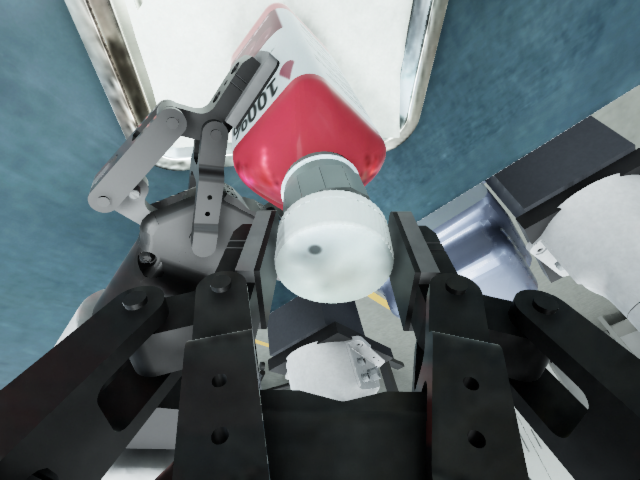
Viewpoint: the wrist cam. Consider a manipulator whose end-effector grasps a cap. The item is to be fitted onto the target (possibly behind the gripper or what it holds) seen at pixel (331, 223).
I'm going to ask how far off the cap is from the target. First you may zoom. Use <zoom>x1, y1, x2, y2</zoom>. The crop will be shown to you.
<zoom>260, 120, 450, 310</zoom>
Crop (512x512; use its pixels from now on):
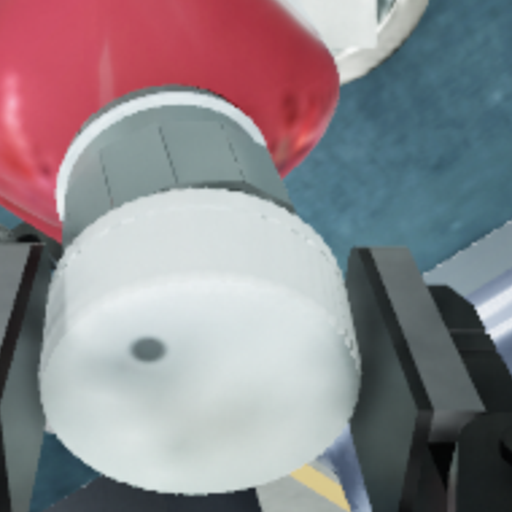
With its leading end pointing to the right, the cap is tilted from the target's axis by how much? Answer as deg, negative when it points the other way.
8.9
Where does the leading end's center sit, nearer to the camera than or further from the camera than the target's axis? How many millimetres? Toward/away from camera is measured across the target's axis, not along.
Nearer, 0.3 mm
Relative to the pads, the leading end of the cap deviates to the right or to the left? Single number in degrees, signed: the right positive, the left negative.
-1.0
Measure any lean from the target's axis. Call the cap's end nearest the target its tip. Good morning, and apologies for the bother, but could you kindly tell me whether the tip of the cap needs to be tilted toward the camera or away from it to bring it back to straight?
Toward
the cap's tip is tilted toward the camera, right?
no
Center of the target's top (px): [192, 278]
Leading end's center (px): [195, 307]
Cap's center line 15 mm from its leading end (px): [199, 386]
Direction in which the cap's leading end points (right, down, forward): [0.00, -0.68, 0.73]
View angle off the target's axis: 45.6 degrees
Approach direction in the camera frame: [-0.18, -0.72, 0.67]
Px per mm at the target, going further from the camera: 4.9
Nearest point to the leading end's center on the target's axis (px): [200, 307]
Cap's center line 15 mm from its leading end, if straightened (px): [219, 390]
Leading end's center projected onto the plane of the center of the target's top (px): [187, 278]
